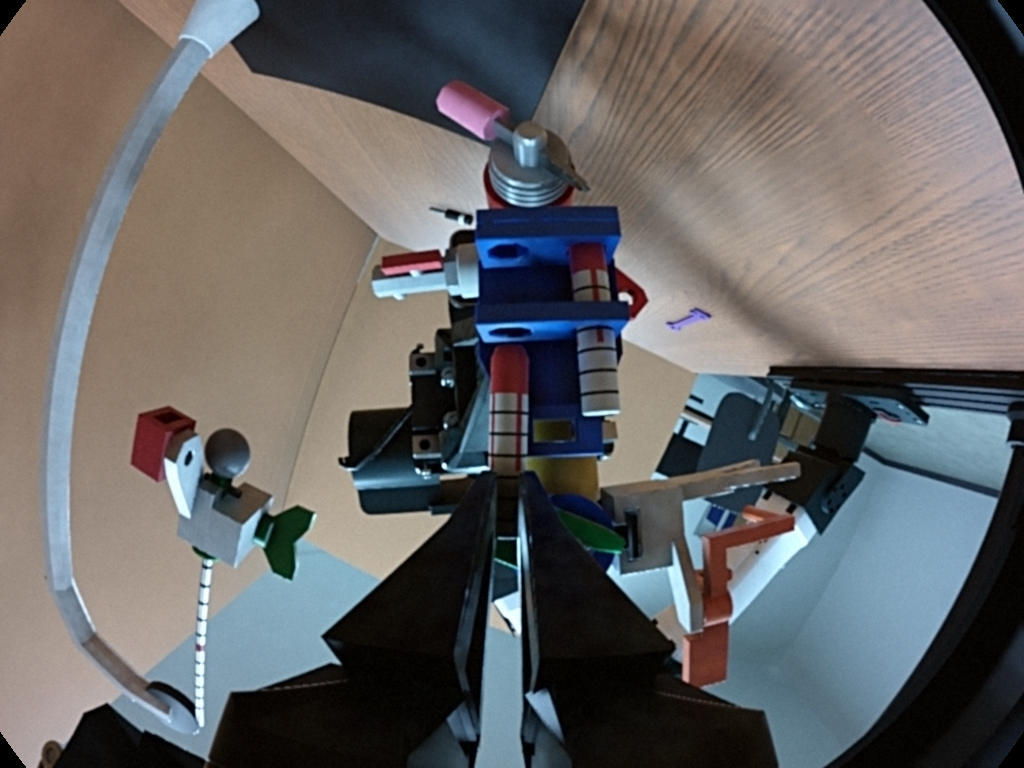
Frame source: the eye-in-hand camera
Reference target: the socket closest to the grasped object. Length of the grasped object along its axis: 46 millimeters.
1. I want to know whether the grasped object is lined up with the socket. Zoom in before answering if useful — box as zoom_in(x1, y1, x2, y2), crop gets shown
zoom_in(400, 280, 630, 510)
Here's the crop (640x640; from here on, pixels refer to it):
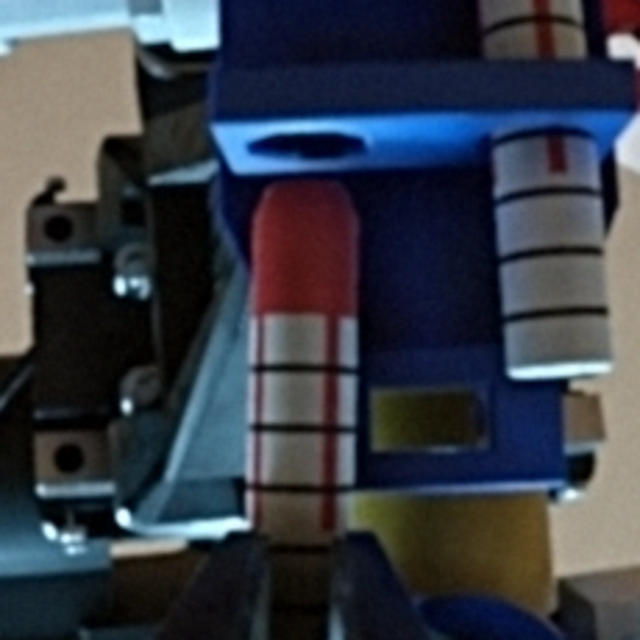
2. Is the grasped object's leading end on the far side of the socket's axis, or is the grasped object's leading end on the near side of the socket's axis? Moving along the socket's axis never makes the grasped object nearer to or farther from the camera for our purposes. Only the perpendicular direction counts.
Far side
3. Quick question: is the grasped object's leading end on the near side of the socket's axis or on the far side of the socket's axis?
Far side
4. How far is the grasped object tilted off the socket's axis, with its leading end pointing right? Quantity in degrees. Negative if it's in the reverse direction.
4
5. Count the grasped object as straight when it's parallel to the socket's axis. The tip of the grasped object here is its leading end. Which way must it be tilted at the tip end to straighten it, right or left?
left
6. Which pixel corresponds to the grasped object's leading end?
(306, 185)
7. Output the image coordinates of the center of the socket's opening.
(308, 145)
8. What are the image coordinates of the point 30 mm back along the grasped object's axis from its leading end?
(299, 528)
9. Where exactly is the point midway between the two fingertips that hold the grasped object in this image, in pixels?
(301, 578)
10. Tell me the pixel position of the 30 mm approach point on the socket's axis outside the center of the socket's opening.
(323, 496)
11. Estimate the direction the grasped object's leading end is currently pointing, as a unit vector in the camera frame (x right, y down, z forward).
[0.02, -0.99, 0.13]
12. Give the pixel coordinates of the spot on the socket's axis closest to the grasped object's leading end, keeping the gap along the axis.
(309, 178)
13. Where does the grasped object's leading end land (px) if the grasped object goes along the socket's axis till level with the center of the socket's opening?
(305, 153)
